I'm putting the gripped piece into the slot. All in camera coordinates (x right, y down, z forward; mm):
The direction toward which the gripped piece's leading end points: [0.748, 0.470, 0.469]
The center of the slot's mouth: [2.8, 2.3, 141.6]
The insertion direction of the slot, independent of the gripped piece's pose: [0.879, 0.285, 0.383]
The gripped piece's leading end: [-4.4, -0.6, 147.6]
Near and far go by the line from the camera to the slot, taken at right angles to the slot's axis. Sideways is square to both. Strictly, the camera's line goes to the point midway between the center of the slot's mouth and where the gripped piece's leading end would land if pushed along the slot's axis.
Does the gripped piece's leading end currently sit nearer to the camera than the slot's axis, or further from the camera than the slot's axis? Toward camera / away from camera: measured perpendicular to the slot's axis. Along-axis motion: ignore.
Further
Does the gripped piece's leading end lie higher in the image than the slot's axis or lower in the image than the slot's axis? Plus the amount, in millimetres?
0.6 mm higher
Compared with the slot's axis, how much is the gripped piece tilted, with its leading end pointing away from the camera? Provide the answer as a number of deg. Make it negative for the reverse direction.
+6
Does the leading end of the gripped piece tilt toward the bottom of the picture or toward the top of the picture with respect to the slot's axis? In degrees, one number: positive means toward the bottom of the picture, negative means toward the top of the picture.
+12
